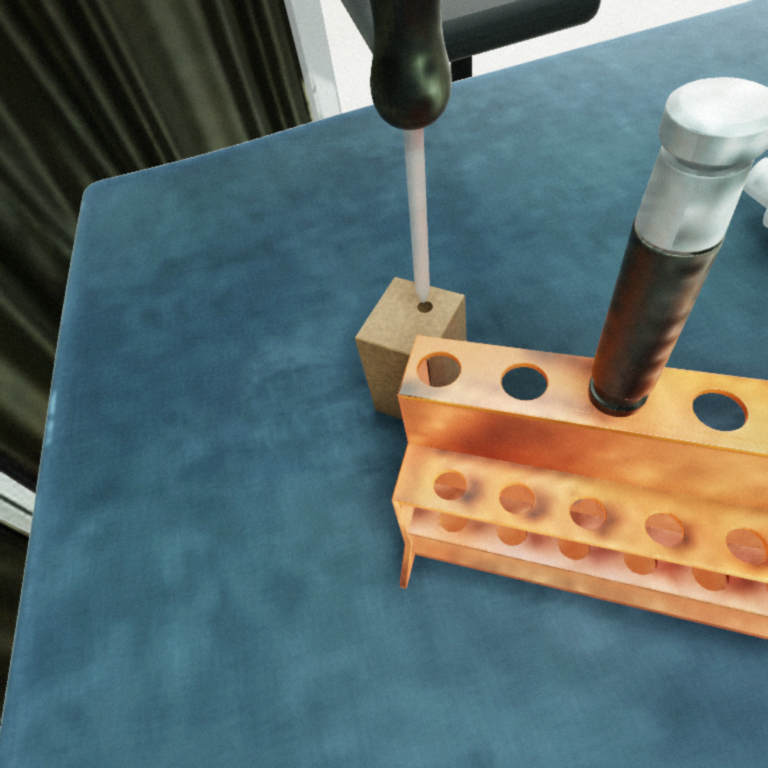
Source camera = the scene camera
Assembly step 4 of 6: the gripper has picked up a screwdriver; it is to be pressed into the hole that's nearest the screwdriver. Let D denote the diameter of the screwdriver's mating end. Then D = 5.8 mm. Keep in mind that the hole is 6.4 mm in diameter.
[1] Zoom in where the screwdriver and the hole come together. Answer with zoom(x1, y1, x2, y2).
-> zoom(370, 230, 480, 340)
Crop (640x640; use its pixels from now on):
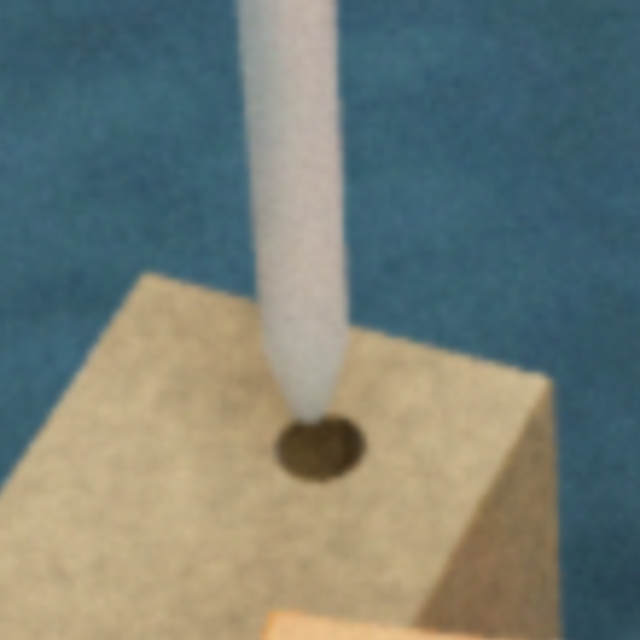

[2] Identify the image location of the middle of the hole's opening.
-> (320, 447)

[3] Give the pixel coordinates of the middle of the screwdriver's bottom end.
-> (309, 407)

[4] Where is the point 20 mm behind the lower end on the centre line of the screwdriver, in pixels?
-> (297, 203)

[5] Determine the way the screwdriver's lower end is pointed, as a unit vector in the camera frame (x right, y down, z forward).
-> [0.10, 0.51, 0.85]

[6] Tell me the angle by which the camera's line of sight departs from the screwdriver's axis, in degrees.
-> 40°

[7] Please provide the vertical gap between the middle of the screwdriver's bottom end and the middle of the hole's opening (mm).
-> 4 mm

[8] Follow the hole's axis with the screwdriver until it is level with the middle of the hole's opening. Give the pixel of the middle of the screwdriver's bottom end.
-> (313, 447)

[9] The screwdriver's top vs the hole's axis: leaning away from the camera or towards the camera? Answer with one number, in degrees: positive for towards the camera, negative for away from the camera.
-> +4

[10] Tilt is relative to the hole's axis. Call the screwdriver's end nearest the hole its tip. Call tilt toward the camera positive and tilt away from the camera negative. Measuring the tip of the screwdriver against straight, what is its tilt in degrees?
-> -4°

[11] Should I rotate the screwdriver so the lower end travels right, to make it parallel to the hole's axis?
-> Yes

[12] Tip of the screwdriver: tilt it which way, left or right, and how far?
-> 2° to the right
